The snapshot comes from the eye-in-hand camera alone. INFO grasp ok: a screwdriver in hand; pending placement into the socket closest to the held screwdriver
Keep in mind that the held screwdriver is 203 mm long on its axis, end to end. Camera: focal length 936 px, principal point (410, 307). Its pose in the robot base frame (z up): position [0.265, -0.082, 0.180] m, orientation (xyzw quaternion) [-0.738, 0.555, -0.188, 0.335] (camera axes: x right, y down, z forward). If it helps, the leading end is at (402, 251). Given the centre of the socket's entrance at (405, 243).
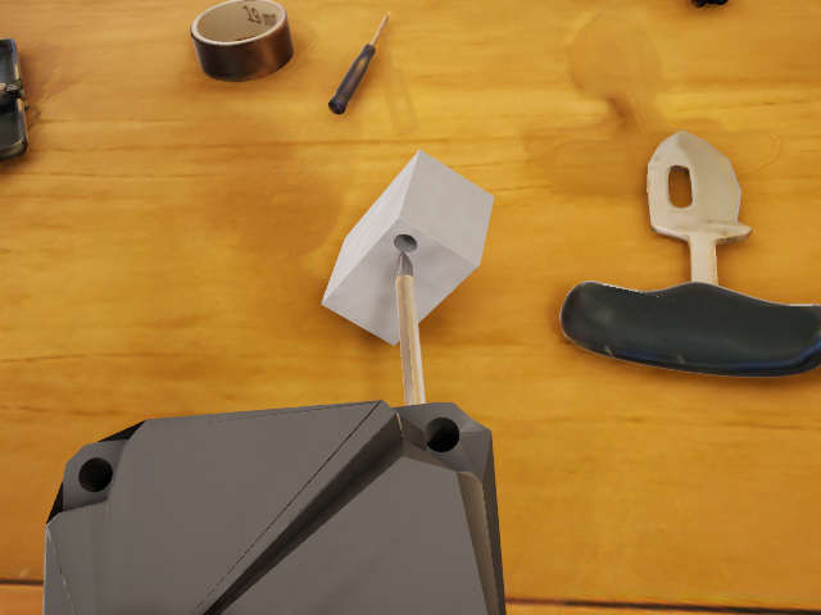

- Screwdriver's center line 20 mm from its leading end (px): (407, 311)
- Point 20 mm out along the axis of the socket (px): (390, 294)
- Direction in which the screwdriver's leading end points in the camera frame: [-0.07, -0.80, 0.59]
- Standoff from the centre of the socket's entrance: 3.3 mm
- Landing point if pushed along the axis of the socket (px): (404, 243)

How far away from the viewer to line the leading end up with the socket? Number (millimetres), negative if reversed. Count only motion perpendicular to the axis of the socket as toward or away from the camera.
-0.2

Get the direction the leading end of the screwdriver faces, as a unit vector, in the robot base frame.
[0.92, 0.36, 0.16]

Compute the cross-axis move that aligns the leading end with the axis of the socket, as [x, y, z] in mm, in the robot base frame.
[0.0, -0.2, 0.1]

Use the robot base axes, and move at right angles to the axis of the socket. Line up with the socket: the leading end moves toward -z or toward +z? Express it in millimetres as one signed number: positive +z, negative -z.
0.1

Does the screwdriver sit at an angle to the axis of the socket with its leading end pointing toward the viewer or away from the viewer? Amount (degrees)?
4.3° toward

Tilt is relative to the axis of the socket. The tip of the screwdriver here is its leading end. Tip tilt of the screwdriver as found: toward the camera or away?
As found, the tip is tilted 4.3° toward the camera.

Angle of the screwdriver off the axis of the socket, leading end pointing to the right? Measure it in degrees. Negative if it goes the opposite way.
-16.4
